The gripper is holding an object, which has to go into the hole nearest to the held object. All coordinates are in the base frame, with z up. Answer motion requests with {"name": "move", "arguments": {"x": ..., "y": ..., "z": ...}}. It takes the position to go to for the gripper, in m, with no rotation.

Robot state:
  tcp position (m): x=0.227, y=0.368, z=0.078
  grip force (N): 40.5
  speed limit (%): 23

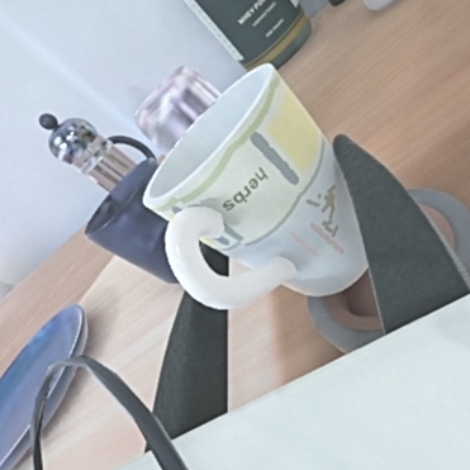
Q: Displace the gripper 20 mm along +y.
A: {"name": "move", "arguments": {"x": 0.227, "y": 0.388, "z": 0.078}}
